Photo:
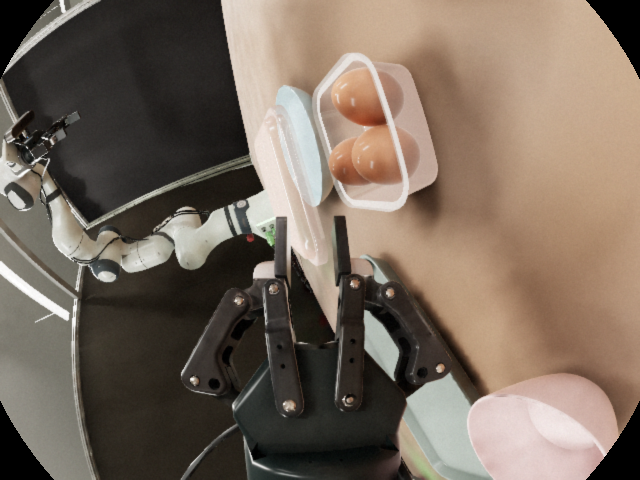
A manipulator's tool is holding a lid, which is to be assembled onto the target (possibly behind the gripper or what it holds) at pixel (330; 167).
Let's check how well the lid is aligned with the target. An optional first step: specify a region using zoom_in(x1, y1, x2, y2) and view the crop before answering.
zoom_in(190, 70, 460, 340)
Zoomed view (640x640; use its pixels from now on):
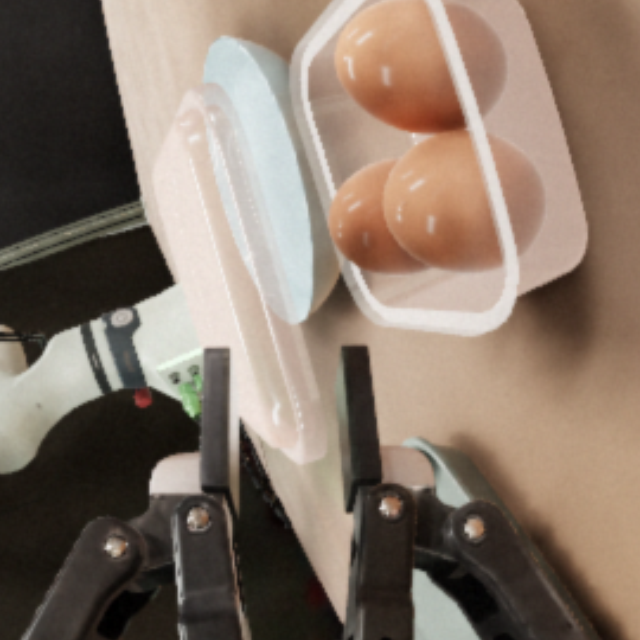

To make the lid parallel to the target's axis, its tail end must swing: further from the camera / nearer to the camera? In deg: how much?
1° further

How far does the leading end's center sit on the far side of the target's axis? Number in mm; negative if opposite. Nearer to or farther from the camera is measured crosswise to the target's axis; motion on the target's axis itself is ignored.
0.4

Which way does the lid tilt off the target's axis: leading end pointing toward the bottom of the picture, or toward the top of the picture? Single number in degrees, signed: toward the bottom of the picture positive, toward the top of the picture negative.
0

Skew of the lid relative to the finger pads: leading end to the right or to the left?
Right

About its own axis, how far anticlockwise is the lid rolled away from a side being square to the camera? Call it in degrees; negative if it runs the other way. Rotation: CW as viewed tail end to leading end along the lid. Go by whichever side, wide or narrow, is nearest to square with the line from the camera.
-4
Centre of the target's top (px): x=334, y=231
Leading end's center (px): x=237, y=275
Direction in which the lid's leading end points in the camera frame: [0.91, -0.34, 0.25]
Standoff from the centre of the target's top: 33.9 mm
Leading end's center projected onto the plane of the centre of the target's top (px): x=337, y=244
